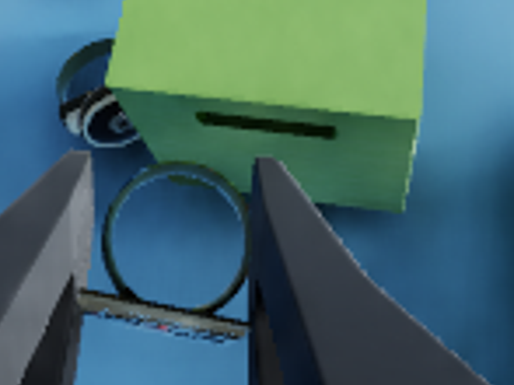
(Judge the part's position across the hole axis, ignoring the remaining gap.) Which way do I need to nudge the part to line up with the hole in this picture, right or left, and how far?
Right, 9 mm
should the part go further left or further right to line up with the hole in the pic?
further right
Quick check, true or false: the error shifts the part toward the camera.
True
